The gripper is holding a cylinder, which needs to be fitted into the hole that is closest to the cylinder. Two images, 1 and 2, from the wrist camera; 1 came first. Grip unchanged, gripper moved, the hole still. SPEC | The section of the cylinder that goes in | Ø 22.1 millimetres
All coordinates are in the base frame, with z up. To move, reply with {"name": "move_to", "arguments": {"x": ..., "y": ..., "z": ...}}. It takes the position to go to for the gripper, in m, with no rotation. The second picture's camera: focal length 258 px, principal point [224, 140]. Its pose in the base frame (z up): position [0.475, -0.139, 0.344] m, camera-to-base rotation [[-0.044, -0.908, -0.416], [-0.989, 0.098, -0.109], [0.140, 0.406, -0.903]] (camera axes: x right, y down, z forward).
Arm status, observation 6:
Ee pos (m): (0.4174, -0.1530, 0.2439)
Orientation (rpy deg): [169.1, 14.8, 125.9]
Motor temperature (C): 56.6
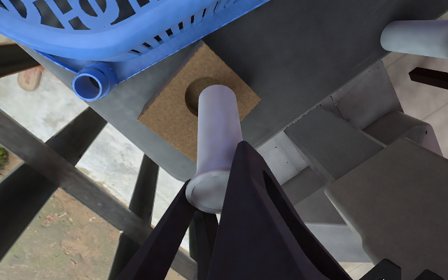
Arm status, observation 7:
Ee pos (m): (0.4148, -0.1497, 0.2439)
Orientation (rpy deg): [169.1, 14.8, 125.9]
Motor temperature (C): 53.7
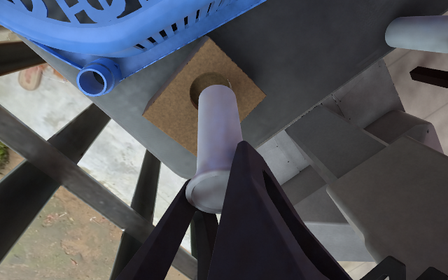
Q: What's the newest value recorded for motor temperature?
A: 53.7 C

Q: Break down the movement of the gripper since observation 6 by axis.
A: (-0.0026, 0.0033, 0.0000)
